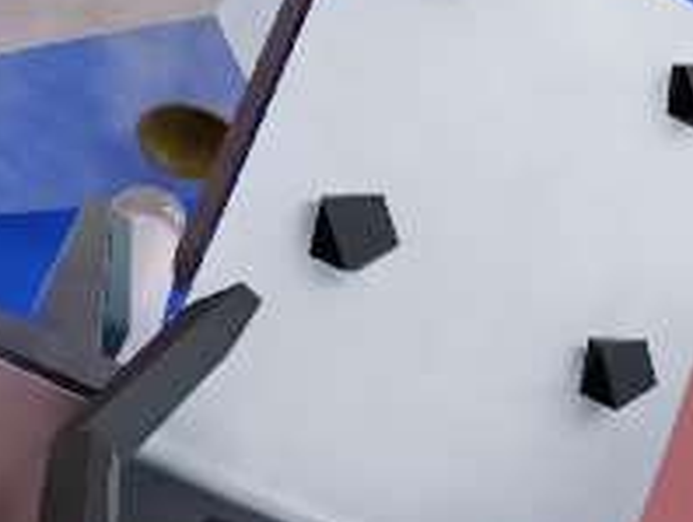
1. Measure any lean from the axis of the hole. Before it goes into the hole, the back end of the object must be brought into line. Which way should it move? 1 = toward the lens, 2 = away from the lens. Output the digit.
2

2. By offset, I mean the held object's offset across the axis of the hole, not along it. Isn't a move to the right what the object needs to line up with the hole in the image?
Yes

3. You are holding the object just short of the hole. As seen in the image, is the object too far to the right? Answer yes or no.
No

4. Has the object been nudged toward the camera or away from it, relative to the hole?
Away from it

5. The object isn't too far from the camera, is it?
Yes, it is.
